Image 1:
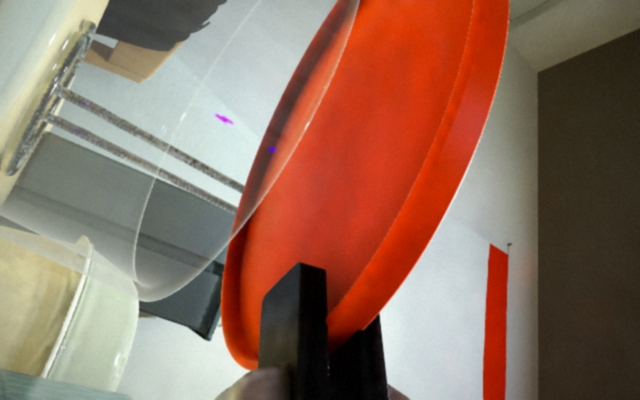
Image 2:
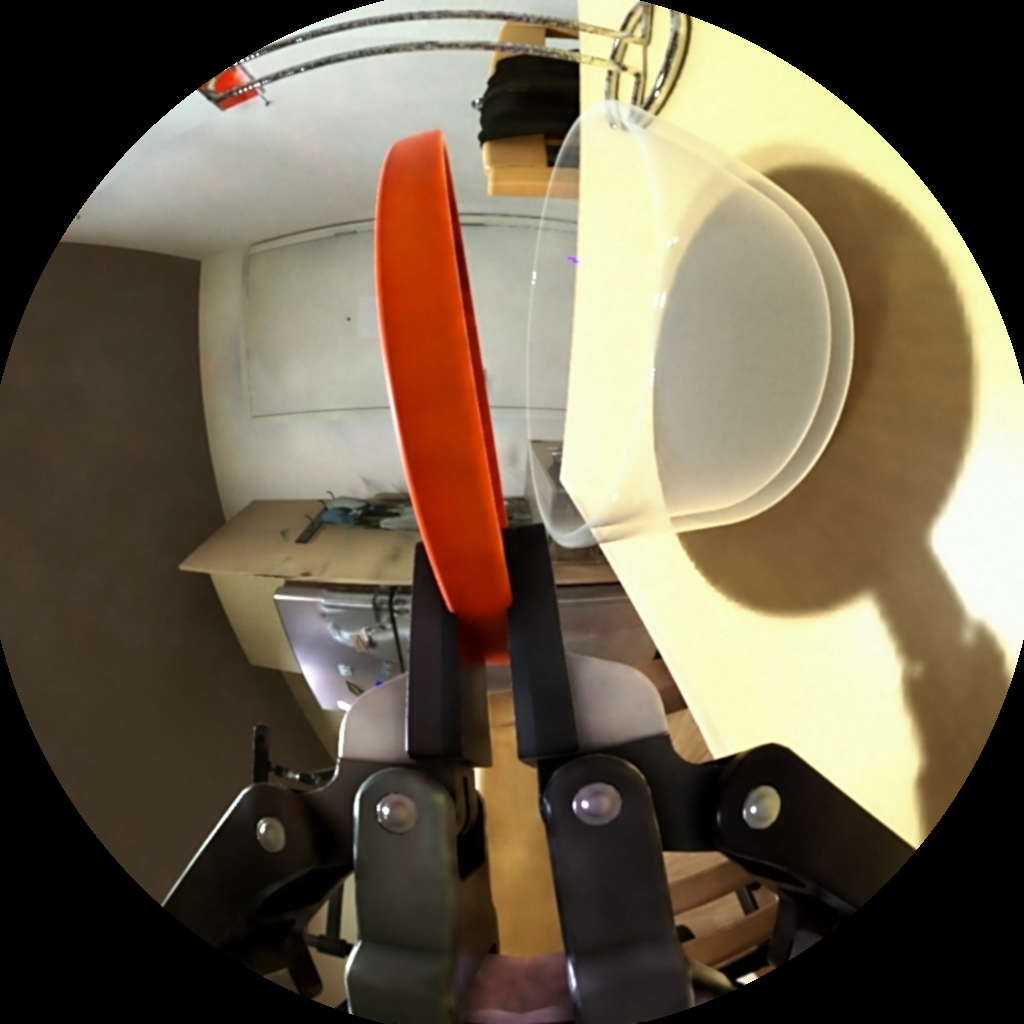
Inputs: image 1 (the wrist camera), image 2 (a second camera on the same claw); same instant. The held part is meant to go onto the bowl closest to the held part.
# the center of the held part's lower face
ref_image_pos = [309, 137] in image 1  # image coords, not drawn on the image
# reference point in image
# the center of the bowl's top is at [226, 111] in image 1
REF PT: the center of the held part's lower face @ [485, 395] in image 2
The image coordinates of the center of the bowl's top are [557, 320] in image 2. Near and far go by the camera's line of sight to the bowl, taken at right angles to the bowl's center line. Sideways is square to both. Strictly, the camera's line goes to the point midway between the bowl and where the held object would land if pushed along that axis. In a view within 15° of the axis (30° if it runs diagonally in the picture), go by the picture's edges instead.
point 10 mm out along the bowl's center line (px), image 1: [248, 124]
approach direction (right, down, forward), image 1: [-0.76, -0.42, -0.50]
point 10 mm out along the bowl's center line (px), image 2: [528, 317]
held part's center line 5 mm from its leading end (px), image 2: [470, 397]
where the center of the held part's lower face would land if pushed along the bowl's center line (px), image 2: [557, 398]
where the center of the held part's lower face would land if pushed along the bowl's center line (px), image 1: [255, 103]
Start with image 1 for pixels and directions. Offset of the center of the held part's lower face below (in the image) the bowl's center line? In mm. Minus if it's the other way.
-7.9
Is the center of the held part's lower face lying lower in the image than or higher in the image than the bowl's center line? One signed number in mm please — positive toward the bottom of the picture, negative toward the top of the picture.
-7.9
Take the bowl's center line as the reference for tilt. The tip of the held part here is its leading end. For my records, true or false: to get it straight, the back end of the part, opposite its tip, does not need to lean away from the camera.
False
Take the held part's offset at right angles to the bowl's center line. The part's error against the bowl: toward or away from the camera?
Toward
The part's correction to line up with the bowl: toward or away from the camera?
Away
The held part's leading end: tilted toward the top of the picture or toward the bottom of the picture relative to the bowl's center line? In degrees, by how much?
7 deg down
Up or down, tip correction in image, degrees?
Up 7°
